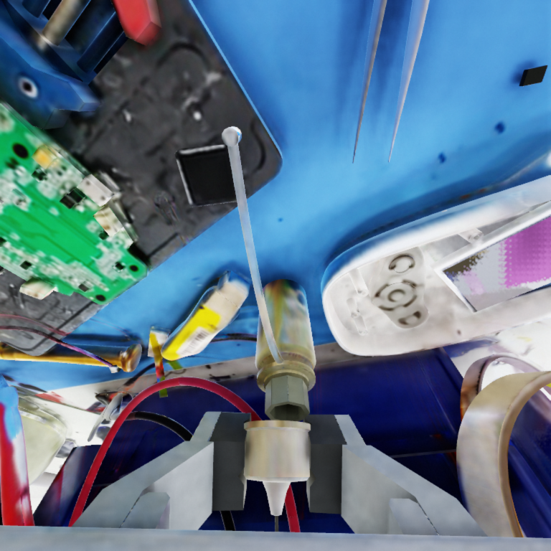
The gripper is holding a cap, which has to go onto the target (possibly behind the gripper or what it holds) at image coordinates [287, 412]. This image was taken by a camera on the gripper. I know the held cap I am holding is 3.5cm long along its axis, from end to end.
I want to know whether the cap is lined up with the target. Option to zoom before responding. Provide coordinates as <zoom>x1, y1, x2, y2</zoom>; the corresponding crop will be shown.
<zoom>200, 340, 380, 520</zoom>
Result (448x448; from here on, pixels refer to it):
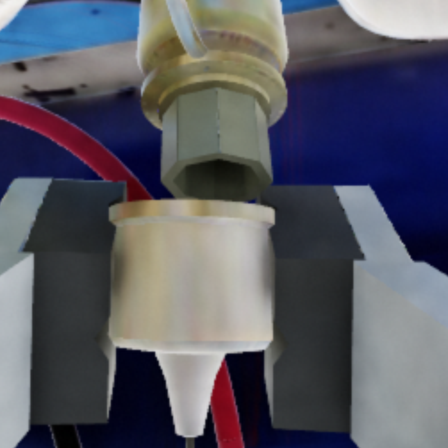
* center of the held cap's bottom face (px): (191, 210)
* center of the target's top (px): (216, 181)
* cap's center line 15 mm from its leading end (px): (189, 377)
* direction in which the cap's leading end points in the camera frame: [0.02, -0.79, 0.61]
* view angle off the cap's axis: 84 degrees
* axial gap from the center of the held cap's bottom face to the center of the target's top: 3 mm
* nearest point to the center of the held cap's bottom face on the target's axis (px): (217, 207)
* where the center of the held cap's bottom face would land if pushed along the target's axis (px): (191, 183)
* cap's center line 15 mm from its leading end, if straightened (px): (192, 373)

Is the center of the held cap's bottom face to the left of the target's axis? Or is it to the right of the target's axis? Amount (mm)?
left, 3 mm

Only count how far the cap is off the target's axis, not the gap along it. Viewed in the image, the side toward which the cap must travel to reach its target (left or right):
Right

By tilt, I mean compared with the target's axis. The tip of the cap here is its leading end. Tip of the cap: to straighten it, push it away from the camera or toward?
Away

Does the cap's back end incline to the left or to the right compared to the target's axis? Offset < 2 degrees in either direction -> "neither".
neither

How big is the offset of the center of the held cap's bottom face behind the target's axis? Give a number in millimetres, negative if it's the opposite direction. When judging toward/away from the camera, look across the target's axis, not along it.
1
